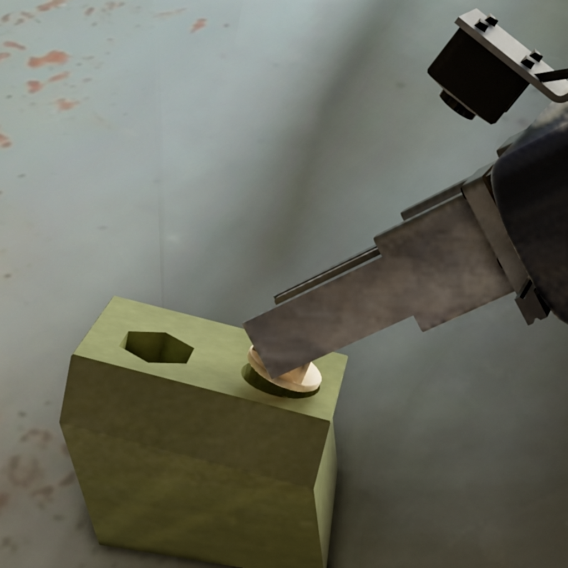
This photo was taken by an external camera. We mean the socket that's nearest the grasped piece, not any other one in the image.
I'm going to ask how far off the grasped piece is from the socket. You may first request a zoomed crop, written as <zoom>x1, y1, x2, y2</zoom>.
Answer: <zoom>180, 320, 350, 490</zoom>
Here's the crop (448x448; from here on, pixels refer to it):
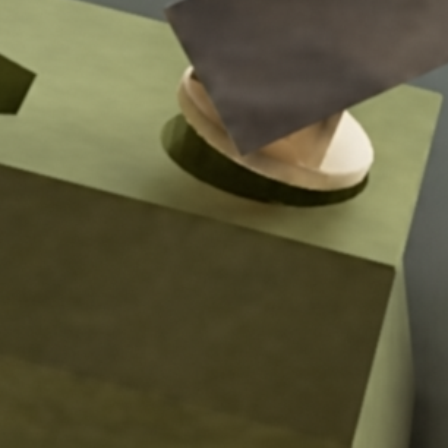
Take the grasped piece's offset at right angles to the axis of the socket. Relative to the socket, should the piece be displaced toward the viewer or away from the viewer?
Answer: Away from the viewer
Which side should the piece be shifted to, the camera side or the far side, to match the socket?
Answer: The far side, 3.8 mm.
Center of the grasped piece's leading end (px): (270, 132)
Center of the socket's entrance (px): (264, 155)
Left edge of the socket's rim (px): (160, 131)
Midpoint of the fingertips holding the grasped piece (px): (253, 36)
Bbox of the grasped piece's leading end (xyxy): [175, 75, 364, 191]
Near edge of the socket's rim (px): (254, 201)
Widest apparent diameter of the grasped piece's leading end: 206 px
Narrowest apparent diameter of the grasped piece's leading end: 83 px
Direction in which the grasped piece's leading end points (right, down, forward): [-0.39, 0.85, 0.35]
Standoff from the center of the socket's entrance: 4.8 mm
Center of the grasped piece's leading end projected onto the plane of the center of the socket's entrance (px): (262, 169)
